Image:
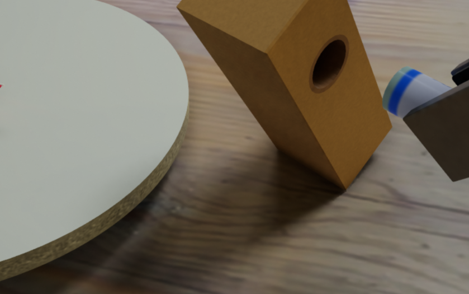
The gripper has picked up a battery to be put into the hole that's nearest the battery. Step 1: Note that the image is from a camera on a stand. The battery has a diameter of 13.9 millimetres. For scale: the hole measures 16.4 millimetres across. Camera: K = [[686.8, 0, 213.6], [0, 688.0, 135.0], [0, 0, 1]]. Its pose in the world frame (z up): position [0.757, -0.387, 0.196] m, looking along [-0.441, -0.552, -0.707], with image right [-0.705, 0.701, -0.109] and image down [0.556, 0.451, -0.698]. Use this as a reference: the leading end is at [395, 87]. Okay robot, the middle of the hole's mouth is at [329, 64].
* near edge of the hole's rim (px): [317, 58]
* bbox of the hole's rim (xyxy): [312, 39, 345, 88]
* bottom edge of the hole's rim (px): [317, 88]
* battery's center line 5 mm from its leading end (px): [410, 95]
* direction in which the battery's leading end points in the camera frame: [-0.71, -0.48, 0.51]
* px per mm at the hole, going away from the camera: 1.5
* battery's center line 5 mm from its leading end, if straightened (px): [410, 94]
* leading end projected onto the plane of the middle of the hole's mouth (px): [329, 55]
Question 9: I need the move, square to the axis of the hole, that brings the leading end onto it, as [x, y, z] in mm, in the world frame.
[0.1, 0.0, -3.5]
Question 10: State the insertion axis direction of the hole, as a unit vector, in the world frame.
[0.00, -1.00, 0.00]
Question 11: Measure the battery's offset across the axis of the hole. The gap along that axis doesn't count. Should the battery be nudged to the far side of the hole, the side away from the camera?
Yes
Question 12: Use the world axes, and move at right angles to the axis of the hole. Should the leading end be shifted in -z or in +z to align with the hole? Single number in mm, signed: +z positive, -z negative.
-3.5
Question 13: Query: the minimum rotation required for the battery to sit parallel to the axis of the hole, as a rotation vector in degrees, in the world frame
[3, 0, -1]
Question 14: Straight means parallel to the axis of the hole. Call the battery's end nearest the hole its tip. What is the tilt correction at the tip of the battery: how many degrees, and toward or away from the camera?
2.6° away from the camera
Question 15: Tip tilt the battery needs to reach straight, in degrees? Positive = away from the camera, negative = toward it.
+2.6°
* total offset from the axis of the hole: 3.5 mm
